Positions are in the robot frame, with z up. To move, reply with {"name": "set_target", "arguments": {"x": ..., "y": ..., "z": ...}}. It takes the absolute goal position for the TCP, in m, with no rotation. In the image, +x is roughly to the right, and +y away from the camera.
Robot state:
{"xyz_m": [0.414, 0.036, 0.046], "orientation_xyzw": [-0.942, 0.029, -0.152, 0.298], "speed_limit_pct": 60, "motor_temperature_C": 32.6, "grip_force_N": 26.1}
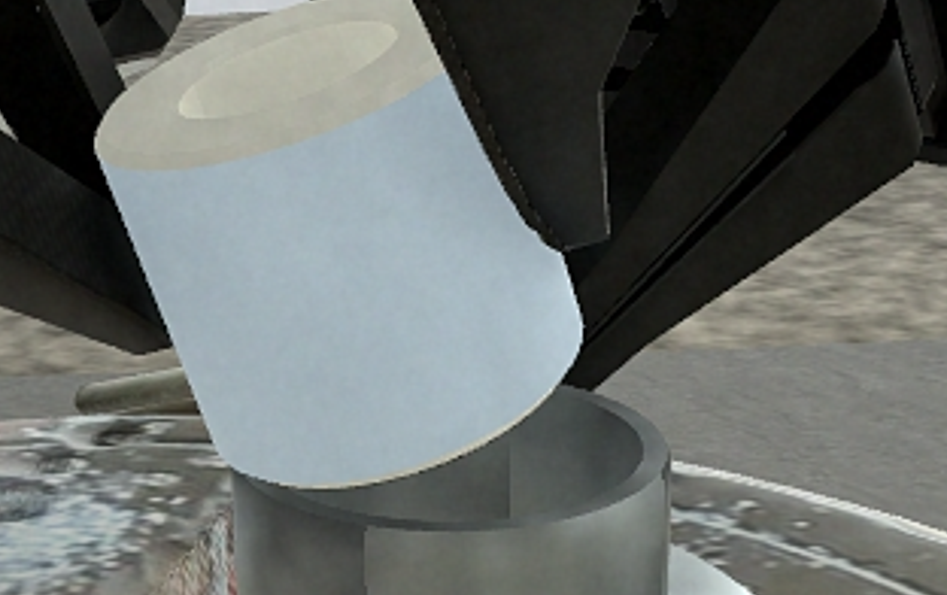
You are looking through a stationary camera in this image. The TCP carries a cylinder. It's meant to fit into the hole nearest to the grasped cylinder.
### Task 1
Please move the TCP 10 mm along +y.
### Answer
{"name": "set_target", "arguments": {"x": 0.414, "y": 0.046, "z": 0.046}}
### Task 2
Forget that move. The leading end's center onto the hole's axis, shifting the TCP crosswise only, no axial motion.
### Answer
{"name": "set_target", "arguments": {"x": 0.418, "y": 0.037, "z": 0.046}}
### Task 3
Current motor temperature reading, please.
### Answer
32.6 C
